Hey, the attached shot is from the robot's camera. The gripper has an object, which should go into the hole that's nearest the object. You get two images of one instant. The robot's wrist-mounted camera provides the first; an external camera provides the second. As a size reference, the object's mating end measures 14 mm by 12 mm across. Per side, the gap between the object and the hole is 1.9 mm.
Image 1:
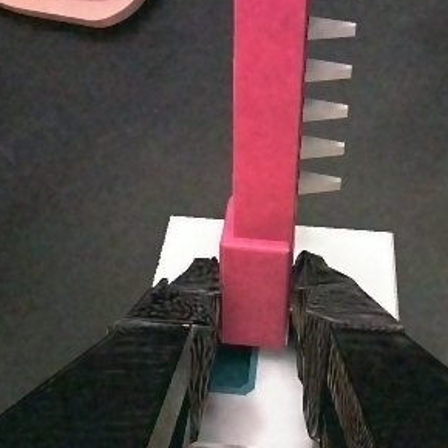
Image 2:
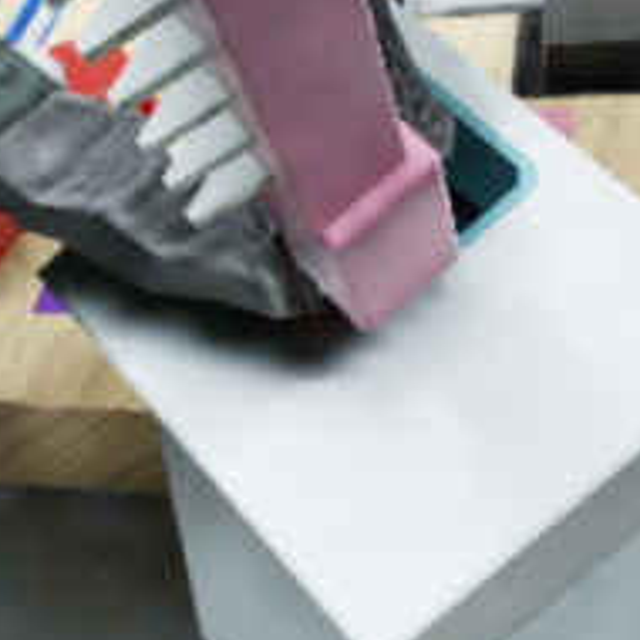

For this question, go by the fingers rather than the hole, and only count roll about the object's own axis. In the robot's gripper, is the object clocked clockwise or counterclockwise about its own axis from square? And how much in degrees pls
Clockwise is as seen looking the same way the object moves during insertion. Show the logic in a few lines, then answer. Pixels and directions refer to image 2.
Across its leading end, its midline runs from (321, 290) to (416, 210)
Square in the fingers, that would run from (325, 293) to (412, 206)
So it's rolled about 5° clockwise
Answer: clockwise, 5°
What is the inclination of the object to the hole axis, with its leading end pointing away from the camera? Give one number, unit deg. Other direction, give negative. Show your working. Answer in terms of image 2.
Leading end at (368, 250)
30 mm back along its center line: (319, 121)
If it were straight, that would be at (314, 117)
The difference has a component of 4.8 px toward the camera
At about 10.97 px/mm, that's 4.8 / 10.97 = 0.4 mm
Its rear end leans asin(0.4 / 30) = 1° that way, so its leading end points away from the camera
Answer: 1
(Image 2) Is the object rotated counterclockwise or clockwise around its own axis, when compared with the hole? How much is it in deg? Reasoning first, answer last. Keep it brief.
Across its leading end, its midline runs from (321, 290) to (416, 210)
Matched to the hole, that would run from (322, 290) to (415, 209)
So it's rolled about 1° clockwise
Answer: clockwise, 1°
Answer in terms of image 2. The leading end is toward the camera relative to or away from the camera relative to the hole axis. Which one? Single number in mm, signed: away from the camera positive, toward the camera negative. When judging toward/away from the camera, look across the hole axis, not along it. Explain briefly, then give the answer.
Image 2: leading end at (368, 250), hole at (402, 173)
Image 1: leading end at (256, 320), hole at (208, 344)
Let g be the gap along the axis, d the offset away from image 2's camera, and s the offset to the right in image 2
s ≈ -5.5 mm
In image 2 it looks -6.3 mm out along the axis: 0.42 g + 0.9 d + 0.04 s = -6.3
In image 1 it looks 4.0 mm out along the axis: 0.66 g - 0.63 d + 0.41 s = 4.0
Solving: g = 2.1 mm, d = -7.7 mm
Answer: -7.7
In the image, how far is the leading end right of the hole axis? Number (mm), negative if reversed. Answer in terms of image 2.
-5.5
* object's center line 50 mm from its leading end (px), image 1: (263, 87)
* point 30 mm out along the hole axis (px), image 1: (207, 218)
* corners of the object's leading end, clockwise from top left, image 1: (229, 290), (291, 296), (286, 353), (218, 346)
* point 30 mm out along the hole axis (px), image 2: (357, 27)
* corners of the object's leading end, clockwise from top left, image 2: (276, 243), (368, 165), (466, 257), (369, 339)
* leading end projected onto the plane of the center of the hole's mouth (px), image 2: (371, 258)
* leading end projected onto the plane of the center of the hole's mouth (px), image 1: (256, 328)
